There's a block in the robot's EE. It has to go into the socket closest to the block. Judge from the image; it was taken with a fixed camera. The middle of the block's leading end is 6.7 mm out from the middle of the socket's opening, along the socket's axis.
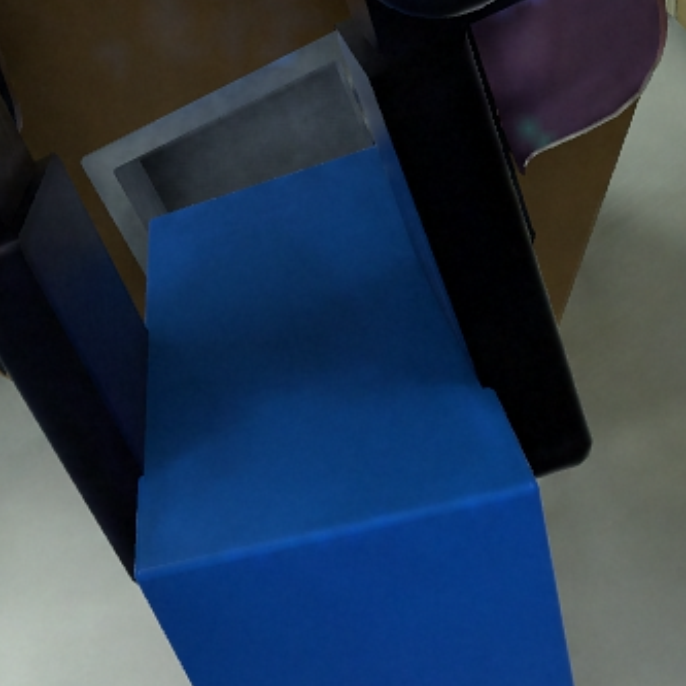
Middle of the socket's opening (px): (270, 218)
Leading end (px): (291, 280)
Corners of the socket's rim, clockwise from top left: (111, 169), (339, 58), (421, 264), (213, 350)
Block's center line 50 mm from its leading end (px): (351, 568)
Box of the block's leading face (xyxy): [147, 142, 427, 395]
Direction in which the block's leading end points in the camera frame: [0.06, -0.58, 0.81]
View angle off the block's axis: 31°
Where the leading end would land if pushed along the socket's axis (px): (285, 256)
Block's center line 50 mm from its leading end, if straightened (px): (361, 561)

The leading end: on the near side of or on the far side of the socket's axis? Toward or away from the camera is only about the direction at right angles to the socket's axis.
Far side

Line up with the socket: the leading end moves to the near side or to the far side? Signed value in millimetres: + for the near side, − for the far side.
6.3

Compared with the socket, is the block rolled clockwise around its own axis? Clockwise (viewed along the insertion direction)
Yes

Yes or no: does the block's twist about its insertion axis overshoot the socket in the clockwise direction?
Yes

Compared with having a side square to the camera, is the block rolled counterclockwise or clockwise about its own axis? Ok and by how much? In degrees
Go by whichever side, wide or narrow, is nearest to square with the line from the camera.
Counterclockwise, 5°

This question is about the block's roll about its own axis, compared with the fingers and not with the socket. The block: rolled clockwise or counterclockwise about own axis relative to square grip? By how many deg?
Clockwise, 5°

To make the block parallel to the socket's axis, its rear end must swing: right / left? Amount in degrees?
Right, 1°

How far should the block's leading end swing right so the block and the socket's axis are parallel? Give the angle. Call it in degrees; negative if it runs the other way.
-1

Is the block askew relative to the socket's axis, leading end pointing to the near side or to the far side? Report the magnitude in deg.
Near side, 1°
